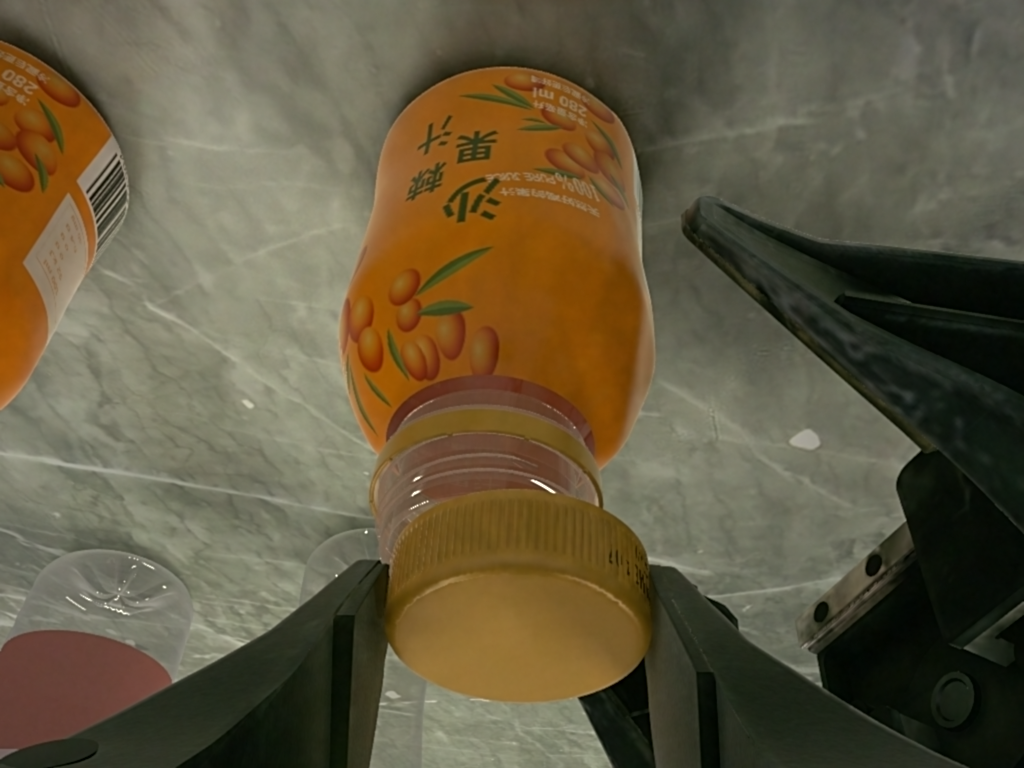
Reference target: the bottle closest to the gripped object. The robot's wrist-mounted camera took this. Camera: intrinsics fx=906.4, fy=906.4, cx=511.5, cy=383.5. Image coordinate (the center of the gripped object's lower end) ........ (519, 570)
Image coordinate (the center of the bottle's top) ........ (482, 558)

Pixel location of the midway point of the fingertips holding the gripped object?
(520, 558)
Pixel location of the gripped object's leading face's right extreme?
(647, 576)
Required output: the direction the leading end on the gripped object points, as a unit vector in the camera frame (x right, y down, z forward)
[0.04, -0.69, 0.72]
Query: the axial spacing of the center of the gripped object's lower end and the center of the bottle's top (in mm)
4.5 mm
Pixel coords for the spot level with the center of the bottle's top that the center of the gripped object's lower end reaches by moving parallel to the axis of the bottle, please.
(520, 546)
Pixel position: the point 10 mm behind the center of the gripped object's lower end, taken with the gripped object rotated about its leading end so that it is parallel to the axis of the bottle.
(517, 626)
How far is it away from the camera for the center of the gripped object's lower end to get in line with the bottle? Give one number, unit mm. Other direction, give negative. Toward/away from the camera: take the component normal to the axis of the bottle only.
4.1
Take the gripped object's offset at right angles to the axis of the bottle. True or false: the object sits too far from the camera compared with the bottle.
False
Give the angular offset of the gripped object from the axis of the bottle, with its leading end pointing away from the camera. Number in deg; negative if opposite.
1.0
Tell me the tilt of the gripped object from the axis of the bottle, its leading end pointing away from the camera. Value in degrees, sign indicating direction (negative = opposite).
1.0
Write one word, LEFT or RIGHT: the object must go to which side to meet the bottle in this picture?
LEFT
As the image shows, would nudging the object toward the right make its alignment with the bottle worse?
Yes
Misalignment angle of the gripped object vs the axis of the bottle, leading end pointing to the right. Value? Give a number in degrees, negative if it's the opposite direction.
0.1
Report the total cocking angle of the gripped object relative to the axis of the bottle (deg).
1.0 degrees
